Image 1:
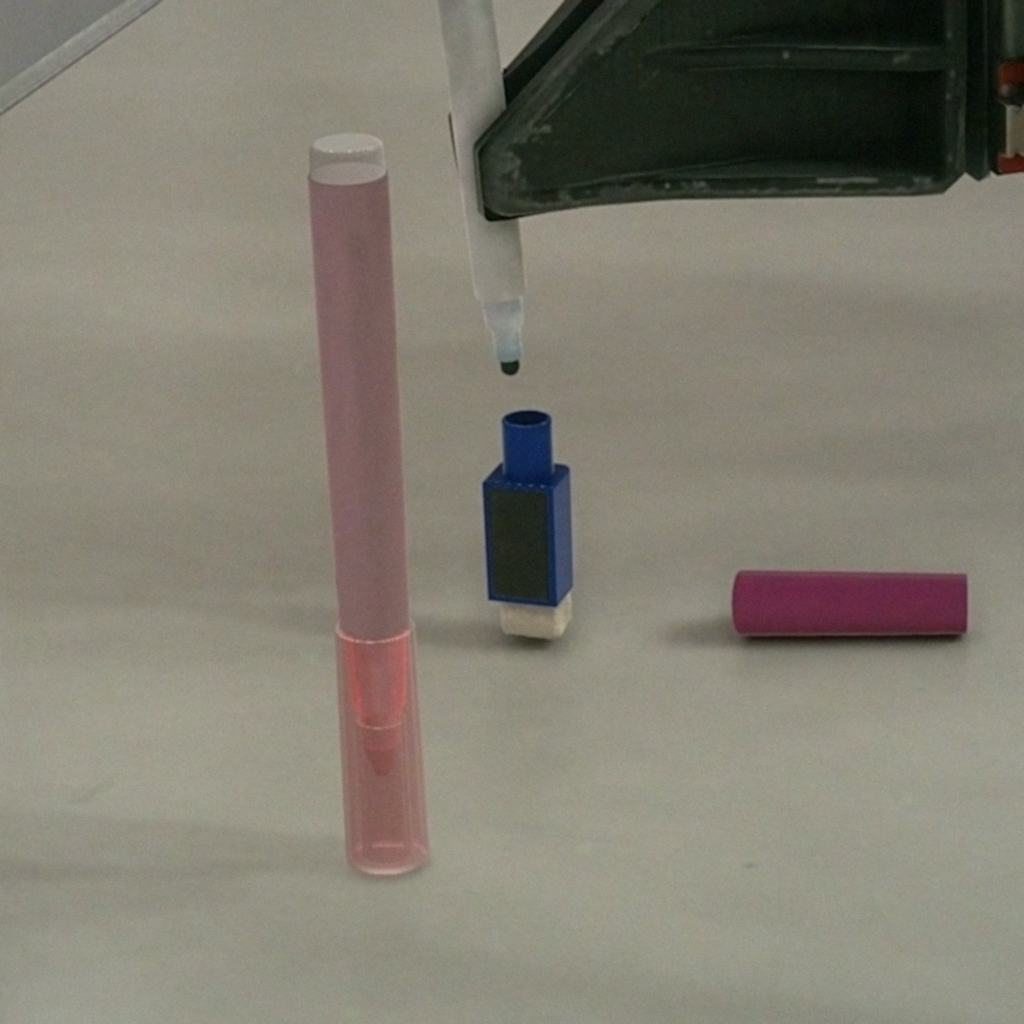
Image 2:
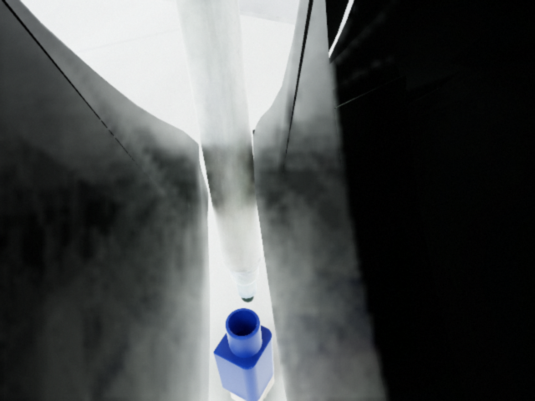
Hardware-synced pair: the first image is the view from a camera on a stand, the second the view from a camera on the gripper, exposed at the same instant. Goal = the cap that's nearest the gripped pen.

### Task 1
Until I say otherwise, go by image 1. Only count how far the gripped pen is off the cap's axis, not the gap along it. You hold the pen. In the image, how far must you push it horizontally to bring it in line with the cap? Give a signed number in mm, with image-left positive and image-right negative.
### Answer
-2.4 mm
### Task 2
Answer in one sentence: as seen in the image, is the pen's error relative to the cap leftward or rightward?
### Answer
Its error is leftward.
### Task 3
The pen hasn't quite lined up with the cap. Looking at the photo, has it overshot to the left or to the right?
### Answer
It has overshot to the left.
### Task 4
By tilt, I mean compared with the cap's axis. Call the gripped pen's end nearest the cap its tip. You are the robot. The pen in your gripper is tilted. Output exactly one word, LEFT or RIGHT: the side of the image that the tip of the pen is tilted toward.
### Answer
RIGHT
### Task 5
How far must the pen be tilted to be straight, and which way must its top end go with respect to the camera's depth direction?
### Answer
2 degrees, top end away from the camera
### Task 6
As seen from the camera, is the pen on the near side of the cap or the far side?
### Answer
far
